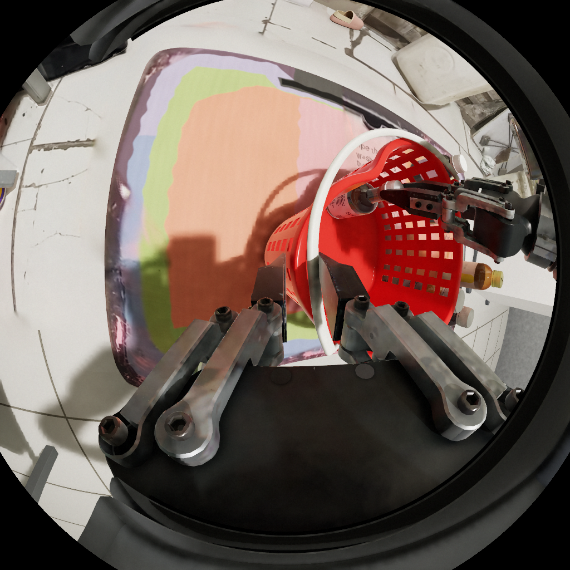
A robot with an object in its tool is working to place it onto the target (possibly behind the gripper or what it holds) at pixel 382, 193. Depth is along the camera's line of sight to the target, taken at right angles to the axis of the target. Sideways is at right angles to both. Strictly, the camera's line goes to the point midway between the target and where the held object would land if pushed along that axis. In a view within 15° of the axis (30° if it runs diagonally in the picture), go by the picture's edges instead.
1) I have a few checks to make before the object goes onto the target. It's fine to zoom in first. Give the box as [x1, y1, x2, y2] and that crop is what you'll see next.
[340, 150, 440, 250]
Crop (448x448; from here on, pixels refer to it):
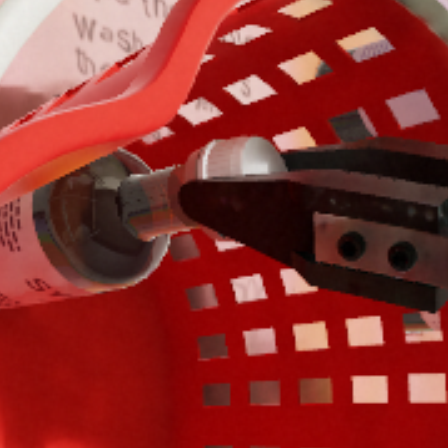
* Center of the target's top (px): (190, 195)
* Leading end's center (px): (212, 195)
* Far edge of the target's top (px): (211, 191)
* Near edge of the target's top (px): (168, 200)
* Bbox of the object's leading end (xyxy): [182, 149, 239, 243]
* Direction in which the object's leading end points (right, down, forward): [-0.48, -0.07, 0.87]
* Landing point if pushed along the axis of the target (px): (204, 197)

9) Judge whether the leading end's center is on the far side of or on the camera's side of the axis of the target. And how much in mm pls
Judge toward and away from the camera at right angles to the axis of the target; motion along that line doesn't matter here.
Far side, 4.4 mm

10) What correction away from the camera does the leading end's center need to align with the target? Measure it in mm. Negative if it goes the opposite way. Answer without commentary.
-4.4

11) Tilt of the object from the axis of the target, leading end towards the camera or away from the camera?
Towards

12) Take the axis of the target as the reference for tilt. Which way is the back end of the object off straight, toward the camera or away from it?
Away from the camera, by 8°.

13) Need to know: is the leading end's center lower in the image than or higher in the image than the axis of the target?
Lower
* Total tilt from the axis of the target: 8°
